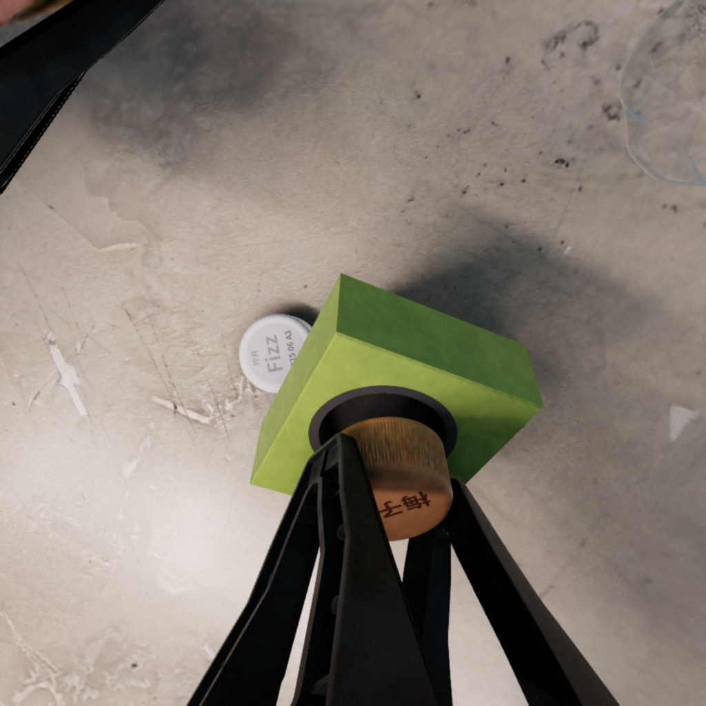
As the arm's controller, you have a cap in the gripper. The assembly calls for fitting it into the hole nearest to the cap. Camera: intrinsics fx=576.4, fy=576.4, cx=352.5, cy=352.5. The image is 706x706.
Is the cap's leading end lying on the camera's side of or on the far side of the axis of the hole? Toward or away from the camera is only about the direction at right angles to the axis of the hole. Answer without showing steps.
Far side
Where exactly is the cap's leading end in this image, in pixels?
(384, 457)
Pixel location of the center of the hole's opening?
(382, 437)
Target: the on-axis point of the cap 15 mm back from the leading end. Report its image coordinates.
(390, 508)
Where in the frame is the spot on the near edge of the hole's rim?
(381, 393)
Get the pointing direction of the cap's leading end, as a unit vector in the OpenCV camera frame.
[-0.05, -0.65, 0.76]
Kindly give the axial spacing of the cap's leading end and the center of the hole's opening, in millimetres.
5.9 mm
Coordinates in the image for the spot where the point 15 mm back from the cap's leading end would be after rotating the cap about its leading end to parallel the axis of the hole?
(384, 509)
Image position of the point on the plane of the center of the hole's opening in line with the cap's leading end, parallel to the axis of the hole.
(383, 439)
